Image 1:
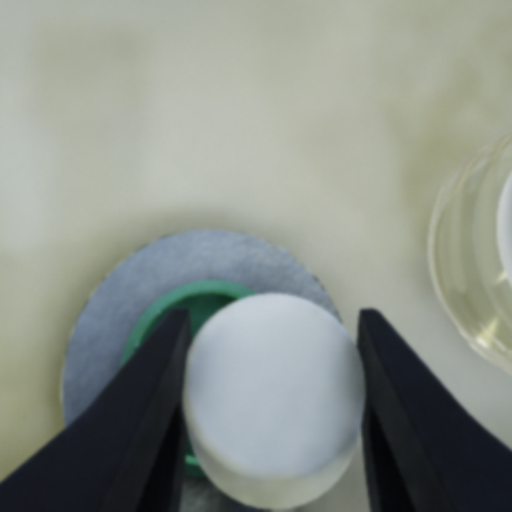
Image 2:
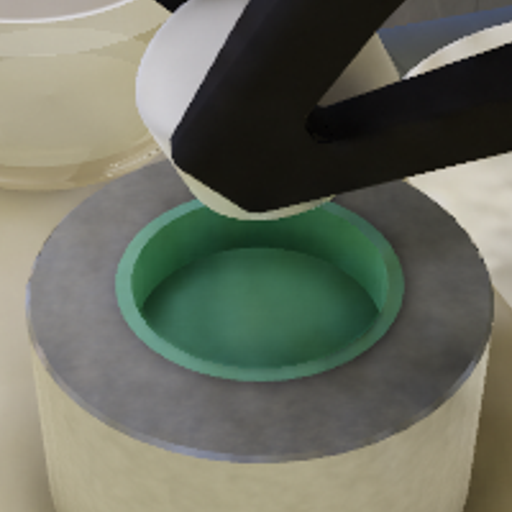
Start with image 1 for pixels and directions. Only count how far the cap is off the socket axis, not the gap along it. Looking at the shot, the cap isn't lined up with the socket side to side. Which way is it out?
Right

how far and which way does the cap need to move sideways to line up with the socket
10.1 mm left

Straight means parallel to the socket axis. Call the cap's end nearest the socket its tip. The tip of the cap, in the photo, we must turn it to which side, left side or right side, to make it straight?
left

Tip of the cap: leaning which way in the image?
Right

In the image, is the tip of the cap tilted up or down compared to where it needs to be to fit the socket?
down

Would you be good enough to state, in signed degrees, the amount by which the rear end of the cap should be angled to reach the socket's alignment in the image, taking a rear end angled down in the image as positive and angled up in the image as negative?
+25°

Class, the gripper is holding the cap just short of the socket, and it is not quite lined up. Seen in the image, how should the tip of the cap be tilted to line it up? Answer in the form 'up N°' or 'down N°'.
up 25°

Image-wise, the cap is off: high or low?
Low

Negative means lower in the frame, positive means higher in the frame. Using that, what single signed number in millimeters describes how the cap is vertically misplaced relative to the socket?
-5.5 mm

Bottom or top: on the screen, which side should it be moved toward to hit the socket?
top
